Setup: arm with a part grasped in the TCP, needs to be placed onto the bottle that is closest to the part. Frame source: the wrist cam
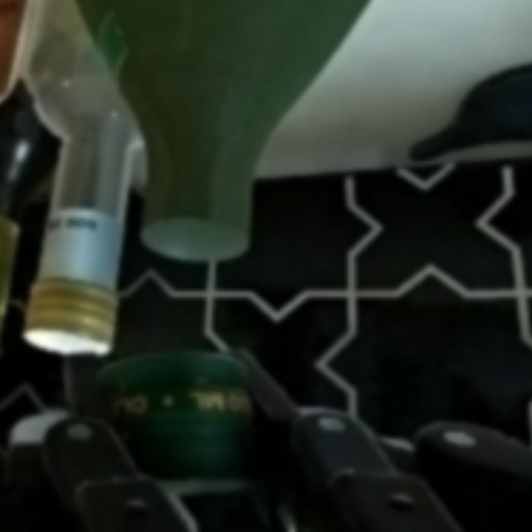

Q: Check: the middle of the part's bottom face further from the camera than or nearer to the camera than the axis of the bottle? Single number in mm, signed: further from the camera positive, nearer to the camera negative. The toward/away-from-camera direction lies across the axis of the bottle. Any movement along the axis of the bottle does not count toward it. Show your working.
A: Leading end at (168, 370), bottle at (193, 241)
Gap along the axis ≈ 33.7 mm
Pushed straight on, it lands at (182, 223)
Its miss has a component of 16.2 px nearer to the camera
Scale that way ≈ 1.73 px/mm
Offset = 16.2 / 1.73 = 9.4 mm
Answer: -9.4

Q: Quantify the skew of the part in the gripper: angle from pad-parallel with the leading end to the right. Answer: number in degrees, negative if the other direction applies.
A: 0

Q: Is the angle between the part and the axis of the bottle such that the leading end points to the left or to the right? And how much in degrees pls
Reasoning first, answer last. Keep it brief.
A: Leading end at (168, 370)
20 mm back along its center line: (179, 471)
If it were straight, that would be at (159, 470)
The difference has a component of 20.5 px to the right
At about 5.21 px/mm, that's 20.5 / 5.21 = 3.9 mm
Its tail end leans asin(3.9 / 20) = 11° that way, so its leading end points to the left
Answer: 11 degrees left

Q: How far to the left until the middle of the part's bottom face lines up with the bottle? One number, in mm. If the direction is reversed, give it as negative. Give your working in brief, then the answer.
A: Leading end at (168, 370), bottle at (193, 241)
Gap along the axis ≈ 33.7 mm
Pushed straight on, it lands at (182, 223)
Its miss has a component of 12.6 px to the left
Scale that way ≈ 4.41 px/mm
Offset = 12.6 / 4.41 = 2.9 mm
Answer: -2.9

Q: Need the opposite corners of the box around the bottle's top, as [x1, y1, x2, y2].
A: [140, 218, 249, 261]

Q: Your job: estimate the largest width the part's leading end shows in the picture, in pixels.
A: 151

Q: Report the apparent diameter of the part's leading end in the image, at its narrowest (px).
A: 35

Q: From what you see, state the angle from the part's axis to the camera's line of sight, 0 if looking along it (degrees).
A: 77

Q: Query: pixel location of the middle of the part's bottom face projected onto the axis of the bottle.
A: (181, 381)
